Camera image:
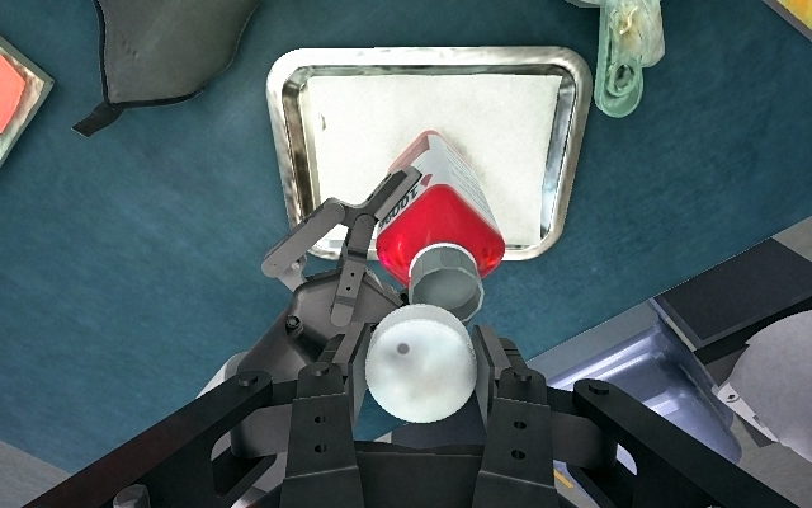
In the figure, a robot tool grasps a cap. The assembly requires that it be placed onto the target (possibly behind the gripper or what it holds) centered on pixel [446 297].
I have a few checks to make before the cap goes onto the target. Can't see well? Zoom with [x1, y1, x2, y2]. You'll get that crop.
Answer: [350, 230, 560, 440]
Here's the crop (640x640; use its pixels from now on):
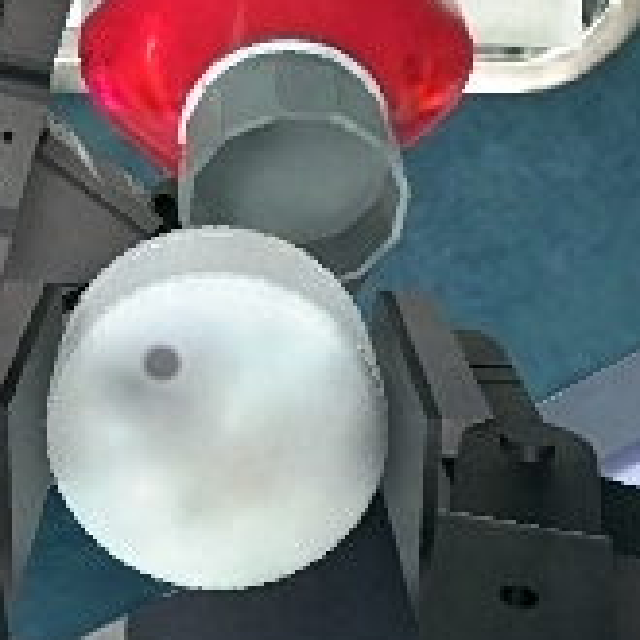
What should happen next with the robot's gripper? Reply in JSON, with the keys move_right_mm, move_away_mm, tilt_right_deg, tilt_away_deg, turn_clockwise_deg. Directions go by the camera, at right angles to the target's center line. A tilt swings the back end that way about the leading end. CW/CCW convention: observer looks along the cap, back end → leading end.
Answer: {"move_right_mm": 12.5, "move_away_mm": -1.6, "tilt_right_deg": -1, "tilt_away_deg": 20, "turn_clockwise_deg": 0}
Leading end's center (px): (215, 372)
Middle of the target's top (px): (293, 207)
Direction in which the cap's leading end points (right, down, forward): [0.03, -0.19, 0.98]
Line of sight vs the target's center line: 37°
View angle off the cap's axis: 25°
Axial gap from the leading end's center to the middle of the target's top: 32.4 mm
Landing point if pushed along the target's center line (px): (212, 220)
